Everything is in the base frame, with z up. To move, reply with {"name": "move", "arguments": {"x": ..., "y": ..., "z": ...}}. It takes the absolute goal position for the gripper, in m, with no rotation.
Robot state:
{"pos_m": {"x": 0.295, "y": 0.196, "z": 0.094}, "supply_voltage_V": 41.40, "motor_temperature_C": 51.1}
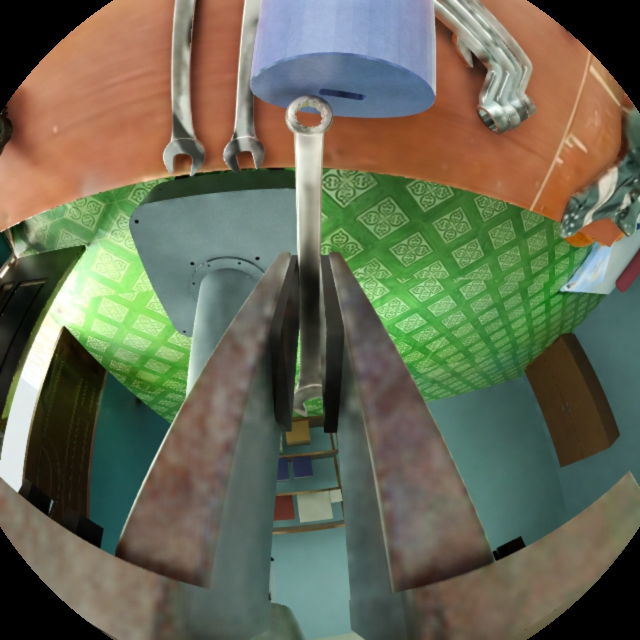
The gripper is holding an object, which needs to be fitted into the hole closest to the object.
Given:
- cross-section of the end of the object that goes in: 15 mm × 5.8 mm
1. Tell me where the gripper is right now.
{"x": 0.295, "y": 0.196, "z": 0.094}
